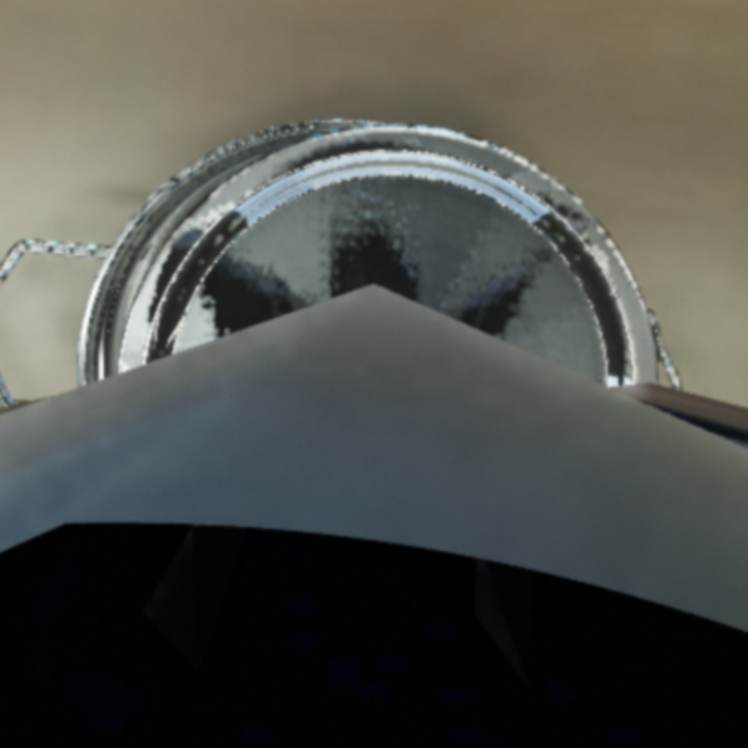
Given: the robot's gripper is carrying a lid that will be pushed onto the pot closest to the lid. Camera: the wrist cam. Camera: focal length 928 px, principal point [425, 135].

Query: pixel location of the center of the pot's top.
[338, 371]
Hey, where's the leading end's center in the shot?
[391, 392]
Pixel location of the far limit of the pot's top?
[358, 608]
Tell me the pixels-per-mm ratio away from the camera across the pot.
4.9
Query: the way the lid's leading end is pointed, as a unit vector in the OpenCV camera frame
[-0.06, -0.05, 1.00]
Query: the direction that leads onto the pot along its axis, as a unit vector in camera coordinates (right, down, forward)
[-0.10, -0.11, 0.99]
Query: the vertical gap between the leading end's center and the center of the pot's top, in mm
12.6 mm
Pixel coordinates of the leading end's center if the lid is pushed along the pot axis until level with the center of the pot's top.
[387, 367]
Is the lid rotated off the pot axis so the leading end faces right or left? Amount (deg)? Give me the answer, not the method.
Right, 2°
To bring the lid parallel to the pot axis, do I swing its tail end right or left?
Right
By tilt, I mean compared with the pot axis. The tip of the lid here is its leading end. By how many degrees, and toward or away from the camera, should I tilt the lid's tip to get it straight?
4 degrees, toward the camera.
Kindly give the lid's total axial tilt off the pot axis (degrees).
4°
